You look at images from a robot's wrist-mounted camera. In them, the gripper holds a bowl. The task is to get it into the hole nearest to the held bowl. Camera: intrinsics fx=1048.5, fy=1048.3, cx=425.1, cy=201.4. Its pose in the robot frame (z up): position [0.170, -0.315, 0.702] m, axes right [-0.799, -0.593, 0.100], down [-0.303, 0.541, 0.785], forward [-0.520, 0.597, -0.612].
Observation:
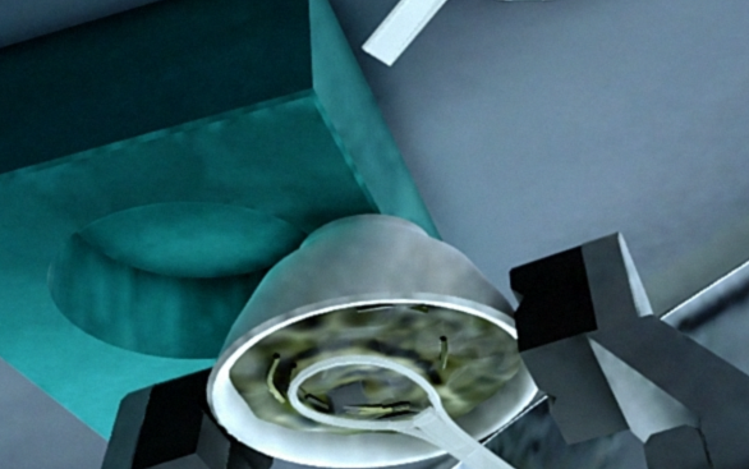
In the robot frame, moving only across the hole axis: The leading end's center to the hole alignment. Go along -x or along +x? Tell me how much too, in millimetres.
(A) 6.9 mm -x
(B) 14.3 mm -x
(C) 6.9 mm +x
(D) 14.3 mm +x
D
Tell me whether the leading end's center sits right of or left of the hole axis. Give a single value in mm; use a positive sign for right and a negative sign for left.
+24.6
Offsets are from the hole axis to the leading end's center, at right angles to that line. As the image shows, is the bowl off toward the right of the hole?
Yes
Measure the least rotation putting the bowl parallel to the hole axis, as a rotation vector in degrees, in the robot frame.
[-2, -1, 0]
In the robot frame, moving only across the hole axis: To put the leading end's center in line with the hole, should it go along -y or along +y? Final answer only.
+y
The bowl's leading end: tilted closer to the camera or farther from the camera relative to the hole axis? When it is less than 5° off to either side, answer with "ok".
ok
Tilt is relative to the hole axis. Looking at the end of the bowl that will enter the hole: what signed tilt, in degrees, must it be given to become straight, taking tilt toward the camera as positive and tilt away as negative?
2°
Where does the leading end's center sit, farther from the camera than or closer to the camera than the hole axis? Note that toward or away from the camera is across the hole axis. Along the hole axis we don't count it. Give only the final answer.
closer
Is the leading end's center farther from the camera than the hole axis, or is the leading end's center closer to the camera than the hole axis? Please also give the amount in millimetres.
closer, 13.3 mm
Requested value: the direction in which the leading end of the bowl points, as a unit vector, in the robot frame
[-0.01, 0.03, -1.00]
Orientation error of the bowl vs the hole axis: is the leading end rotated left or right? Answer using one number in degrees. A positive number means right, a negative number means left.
0
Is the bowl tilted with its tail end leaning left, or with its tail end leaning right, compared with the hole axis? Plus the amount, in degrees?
0°
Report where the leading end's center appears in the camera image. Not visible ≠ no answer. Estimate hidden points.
(365, 257)
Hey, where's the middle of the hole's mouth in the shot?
(195, 288)
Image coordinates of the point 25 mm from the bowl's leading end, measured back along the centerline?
(380, 415)
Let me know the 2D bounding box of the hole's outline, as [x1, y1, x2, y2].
[47, 201, 336, 358]
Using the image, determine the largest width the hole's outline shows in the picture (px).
289 px
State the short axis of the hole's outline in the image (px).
157 px
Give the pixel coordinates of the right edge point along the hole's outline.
(336, 284)
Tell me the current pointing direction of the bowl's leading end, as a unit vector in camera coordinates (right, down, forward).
[-0.11, -0.76, 0.64]
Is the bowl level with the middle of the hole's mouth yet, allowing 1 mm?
no
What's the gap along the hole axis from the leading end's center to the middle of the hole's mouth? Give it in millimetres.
4.5 mm
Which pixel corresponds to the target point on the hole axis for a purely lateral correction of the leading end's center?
(194, 313)
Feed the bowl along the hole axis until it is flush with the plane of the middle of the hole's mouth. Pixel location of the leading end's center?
(363, 232)
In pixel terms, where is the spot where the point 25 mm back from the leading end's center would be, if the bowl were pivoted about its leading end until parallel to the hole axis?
(378, 418)
